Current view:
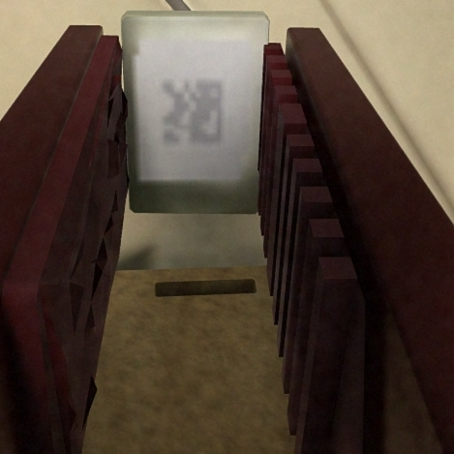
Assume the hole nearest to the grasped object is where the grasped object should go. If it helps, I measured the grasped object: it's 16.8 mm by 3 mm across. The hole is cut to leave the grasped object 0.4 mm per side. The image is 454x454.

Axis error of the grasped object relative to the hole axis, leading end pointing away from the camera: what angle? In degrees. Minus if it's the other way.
-4
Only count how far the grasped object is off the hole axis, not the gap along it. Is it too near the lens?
Yes
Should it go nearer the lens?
No
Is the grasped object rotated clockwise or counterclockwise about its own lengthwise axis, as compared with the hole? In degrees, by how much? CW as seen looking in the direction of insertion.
Clockwise, 2°
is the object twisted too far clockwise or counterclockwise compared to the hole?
clockwise
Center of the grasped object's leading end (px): [194, 210]
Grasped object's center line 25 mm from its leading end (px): [196, 19]
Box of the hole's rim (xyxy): [154, 278, 257, 297]
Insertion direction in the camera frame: [-0.02, 0.87, 0.48]
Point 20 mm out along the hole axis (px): [206, 190]
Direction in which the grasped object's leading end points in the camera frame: [-0.02, 0.91, 0.42]
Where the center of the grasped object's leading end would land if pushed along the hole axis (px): [194, 359]
